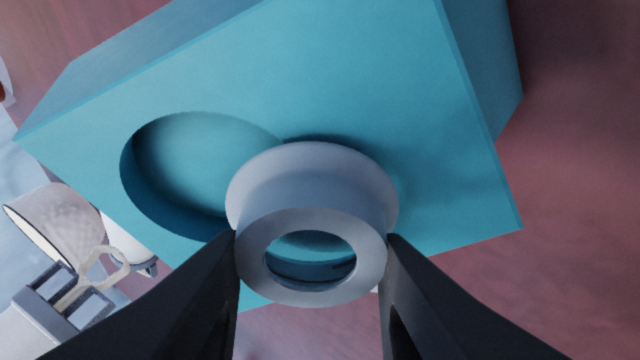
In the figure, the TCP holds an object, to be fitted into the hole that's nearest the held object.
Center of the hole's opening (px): (214, 186)
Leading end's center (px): (312, 209)
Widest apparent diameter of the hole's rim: 189 px
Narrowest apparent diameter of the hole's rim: 129 px
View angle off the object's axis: 44°
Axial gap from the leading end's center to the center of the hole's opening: 3.2 mm
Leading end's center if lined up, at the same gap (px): (211, 196)
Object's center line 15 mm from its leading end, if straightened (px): (310, 265)
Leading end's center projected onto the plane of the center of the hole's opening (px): (312, 199)
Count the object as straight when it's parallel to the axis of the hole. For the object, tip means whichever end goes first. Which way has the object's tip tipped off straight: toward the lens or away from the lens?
Away from the lens, by 3°.
